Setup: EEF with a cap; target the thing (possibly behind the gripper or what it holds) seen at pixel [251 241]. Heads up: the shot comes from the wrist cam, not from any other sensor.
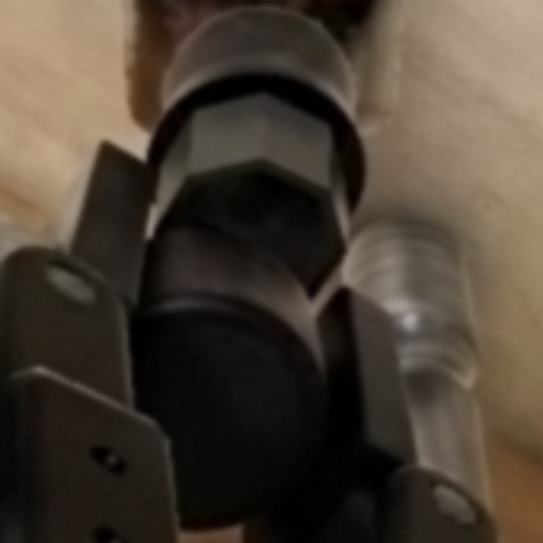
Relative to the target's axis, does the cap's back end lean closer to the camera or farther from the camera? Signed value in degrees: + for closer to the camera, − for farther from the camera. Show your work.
Leading end at (195, 342)
10 mm back along its center line: (194, 384)
If it were straight, that would be at (190, 402)
The difference has a component of 16.6 px closer to the camera
At about 7.25 px/mm, that's 16.6 / 7.25 = 2.3 mm
Its back end leans asin(2.3 / 10) = 13° that way, so its leading end points farther from the camera
Answer: +13
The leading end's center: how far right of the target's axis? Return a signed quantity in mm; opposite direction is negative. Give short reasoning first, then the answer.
Leading end at (195, 342), target at (251, 241)
Gap along the axis ≈ 12.2 mm
Pushed straight on, it lands at (200, 276)
Its miss has a component of 48.6 px left
Scale that way ≈ 8.73 px/mm
Offset = 48.6 / 8.73 = 5.6 mm
Answer: -5.6
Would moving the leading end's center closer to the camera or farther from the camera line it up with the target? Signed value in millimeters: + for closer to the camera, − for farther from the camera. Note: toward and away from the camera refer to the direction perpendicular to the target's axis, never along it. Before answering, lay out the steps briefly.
Leading end at (195, 342), target at (251, 241)
Gap along the axis ≈ 12.2 mm
Pushed straight on, it lands at (200, 276)
Its miss has a component of 37.7 px farther from the camera
Scale that way ≈ 7.12 px/mm
Offset = 37.7 / 7.12 = 5.3 mm
Answer: +5.3
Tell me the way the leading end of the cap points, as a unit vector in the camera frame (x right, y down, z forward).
[0.01, -0.47, 0.88]
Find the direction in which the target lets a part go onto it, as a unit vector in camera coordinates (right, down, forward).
[0.05, -0.66, 0.75]
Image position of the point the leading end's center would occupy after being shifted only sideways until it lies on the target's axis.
(248, 307)
